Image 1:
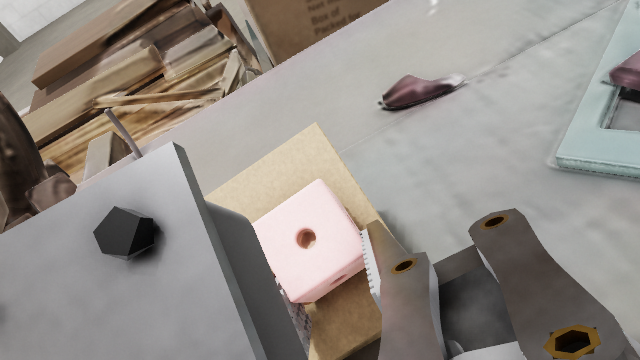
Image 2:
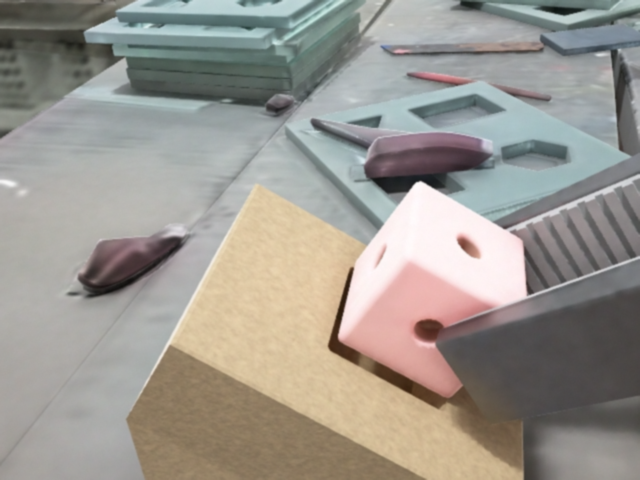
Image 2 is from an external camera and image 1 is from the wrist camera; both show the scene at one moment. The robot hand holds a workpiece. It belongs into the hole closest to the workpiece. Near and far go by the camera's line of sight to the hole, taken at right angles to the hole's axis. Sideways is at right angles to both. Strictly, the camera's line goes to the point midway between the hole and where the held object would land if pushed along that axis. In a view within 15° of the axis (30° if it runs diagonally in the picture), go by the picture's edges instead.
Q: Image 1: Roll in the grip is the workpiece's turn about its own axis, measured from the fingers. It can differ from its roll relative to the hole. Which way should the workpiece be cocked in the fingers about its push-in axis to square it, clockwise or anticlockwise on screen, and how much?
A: clockwise, 8°
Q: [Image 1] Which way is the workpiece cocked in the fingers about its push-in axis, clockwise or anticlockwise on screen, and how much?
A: anticlockwise, 8°
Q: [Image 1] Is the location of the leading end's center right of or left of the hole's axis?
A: right
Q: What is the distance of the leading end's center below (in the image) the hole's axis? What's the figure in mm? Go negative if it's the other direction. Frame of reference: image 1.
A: -1
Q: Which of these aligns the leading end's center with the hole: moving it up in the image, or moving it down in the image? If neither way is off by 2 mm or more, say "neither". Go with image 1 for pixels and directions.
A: neither
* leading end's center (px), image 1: [324, 247]
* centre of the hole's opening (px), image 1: [318, 250]
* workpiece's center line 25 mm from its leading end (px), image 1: [309, 240]
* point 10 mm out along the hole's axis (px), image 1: [312, 247]
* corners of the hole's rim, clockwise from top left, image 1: [266, 238], [331, 196], [373, 262], [305, 307]
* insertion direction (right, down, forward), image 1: [0.23, 0.23, 0.95]
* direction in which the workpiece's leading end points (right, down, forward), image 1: [0.21, 0.24, 0.95]
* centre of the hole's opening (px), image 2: [395, 334]
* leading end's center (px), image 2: [398, 328]
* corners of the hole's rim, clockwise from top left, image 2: [350, 265], [453, 322], [445, 413], [326, 349]
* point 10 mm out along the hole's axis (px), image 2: [418, 309]
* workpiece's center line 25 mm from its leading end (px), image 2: [459, 259]
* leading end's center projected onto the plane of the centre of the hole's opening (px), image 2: [398, 328]
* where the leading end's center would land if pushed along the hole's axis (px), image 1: [324, 247]
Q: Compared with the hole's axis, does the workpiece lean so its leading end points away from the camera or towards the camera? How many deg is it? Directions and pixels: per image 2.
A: towards, 1°
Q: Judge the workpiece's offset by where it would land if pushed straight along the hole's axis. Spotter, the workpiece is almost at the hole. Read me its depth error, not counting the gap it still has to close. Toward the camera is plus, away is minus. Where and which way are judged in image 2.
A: -3 mm
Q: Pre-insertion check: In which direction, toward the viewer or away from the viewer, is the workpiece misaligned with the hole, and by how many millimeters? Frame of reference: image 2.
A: Away from the viewer, 3 mm
